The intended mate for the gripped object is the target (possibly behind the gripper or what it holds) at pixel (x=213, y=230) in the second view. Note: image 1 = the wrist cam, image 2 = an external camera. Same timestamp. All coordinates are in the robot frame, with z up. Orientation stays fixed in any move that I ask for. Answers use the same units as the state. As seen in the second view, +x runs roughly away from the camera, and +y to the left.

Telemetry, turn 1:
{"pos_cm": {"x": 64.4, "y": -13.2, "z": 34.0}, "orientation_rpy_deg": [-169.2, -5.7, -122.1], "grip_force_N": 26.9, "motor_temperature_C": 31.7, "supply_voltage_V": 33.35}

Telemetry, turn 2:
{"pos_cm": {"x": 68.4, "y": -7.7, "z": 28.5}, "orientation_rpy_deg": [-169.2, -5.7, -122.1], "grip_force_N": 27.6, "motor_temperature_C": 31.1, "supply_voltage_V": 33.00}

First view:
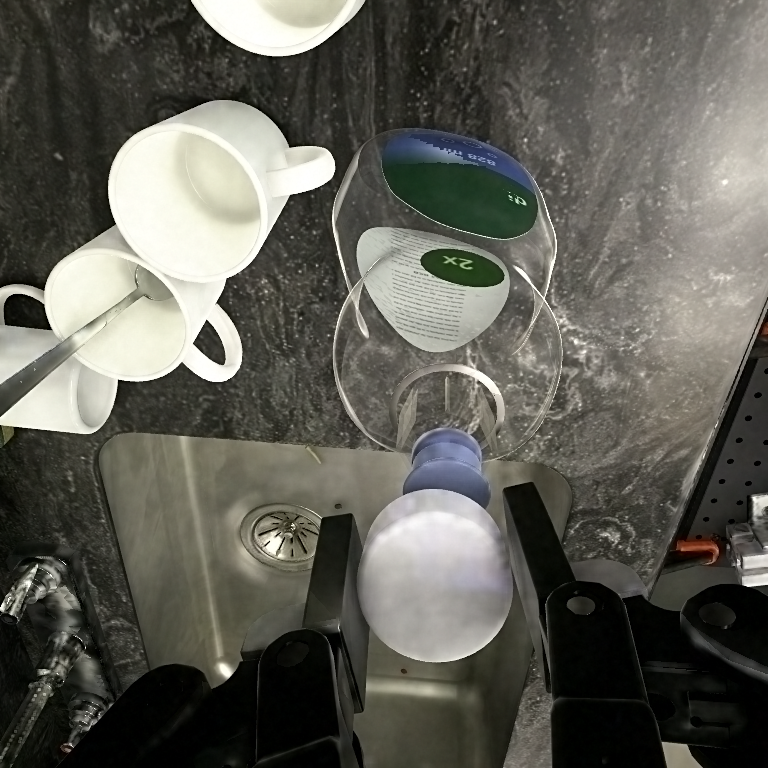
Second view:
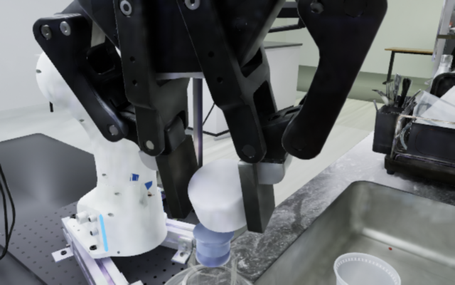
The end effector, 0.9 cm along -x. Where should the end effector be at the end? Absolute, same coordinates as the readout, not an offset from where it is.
{"x": 67.5, "y": -7.7, "z": 28.5}
